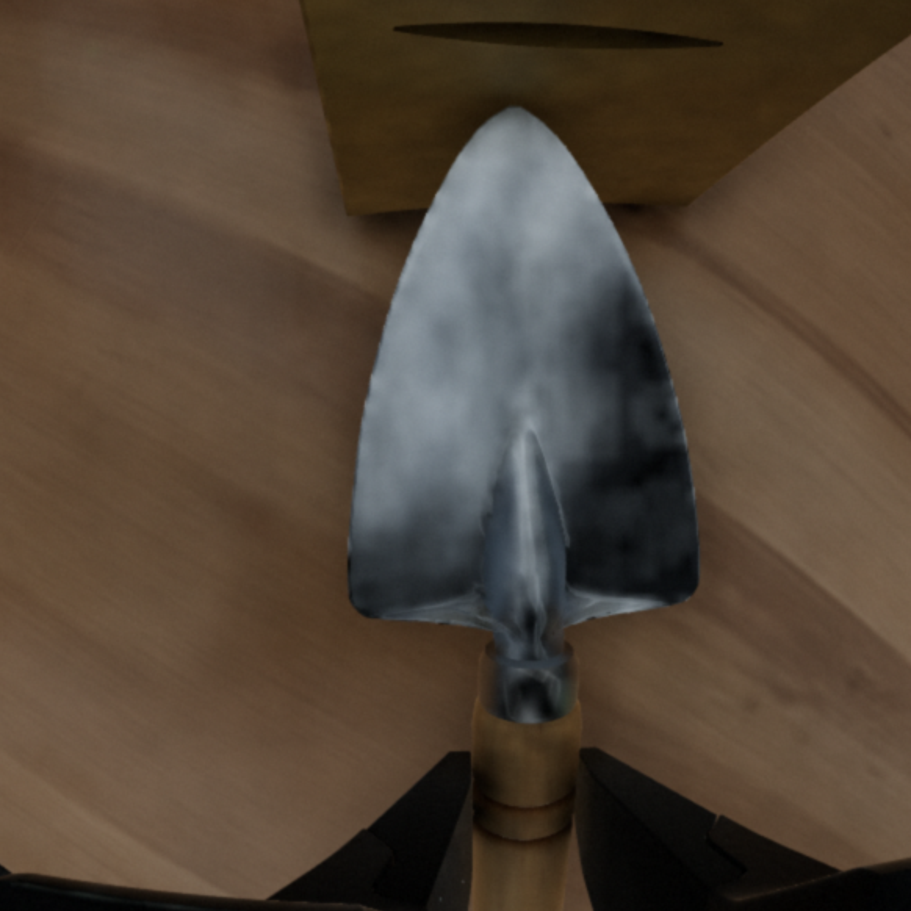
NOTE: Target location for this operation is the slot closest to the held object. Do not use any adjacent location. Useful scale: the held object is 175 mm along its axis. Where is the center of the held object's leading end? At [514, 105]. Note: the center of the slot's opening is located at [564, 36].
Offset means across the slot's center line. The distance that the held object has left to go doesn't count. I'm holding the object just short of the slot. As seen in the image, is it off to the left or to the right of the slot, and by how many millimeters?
To the left, 7.9 mm
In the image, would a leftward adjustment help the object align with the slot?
No
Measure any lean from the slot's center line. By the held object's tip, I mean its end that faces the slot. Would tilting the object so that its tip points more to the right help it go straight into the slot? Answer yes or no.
no
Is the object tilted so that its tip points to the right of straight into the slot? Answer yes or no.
yes
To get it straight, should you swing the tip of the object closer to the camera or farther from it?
farther
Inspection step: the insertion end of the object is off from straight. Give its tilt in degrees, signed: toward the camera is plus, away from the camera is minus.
6°
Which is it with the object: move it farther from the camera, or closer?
Move it closer to the camera, 14.4 mm.
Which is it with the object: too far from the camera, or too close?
Too far from the camera, 14.4 mm.
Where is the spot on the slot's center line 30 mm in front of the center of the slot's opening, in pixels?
[606, 256]
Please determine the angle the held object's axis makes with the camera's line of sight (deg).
66°
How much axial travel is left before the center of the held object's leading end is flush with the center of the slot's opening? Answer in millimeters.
1.3 mm
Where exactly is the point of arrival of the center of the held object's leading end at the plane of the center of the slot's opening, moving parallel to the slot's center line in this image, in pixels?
[513, 98]
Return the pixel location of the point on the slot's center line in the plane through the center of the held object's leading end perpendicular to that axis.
[565, 44]
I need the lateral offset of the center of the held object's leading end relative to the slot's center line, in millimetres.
16.4 mm
